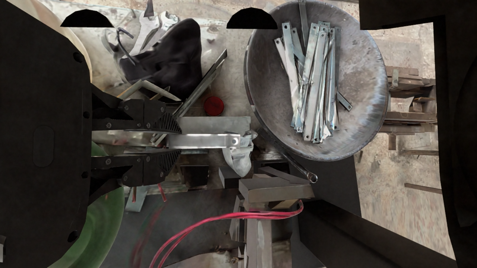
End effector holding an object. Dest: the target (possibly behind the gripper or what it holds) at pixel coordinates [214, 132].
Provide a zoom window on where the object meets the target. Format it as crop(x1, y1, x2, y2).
crop(130, 60, 290, 220)
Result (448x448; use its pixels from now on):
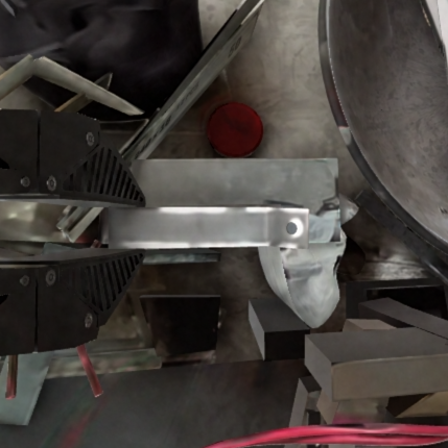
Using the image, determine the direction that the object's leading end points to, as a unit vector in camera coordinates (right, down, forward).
[-0.35, -0.04, 0.94]
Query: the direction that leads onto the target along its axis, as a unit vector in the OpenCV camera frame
[-0.18, 0.09, 0.98]
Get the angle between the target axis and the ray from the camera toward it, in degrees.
6 degrees
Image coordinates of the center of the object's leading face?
[202, 220]
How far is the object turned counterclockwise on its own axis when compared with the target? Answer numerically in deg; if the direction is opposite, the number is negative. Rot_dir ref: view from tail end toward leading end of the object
-1
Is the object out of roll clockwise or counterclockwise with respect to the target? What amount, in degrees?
clockwise, 1 degree
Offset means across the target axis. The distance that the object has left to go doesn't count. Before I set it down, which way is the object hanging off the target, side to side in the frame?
Left
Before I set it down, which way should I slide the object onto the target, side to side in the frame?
Right
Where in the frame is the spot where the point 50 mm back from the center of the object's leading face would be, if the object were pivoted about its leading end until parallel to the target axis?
[198, 213]
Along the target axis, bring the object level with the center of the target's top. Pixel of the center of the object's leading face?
[203, 221]
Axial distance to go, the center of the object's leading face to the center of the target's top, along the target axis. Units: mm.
Unclear from nearly end-on: about 0 to 26 mm. A side view would settle it.
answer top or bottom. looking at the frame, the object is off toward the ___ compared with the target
bottom
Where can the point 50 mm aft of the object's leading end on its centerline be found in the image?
[217, 227]
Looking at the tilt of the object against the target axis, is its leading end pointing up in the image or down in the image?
up
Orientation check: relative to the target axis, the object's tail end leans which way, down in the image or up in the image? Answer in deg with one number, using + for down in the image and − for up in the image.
7
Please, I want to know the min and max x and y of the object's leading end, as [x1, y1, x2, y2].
[113, 203, 280, 237]
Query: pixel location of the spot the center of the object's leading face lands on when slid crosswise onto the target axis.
[238, 200]
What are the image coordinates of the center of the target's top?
[237, 201]
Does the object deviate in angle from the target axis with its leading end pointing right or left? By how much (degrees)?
left, 10 degrees
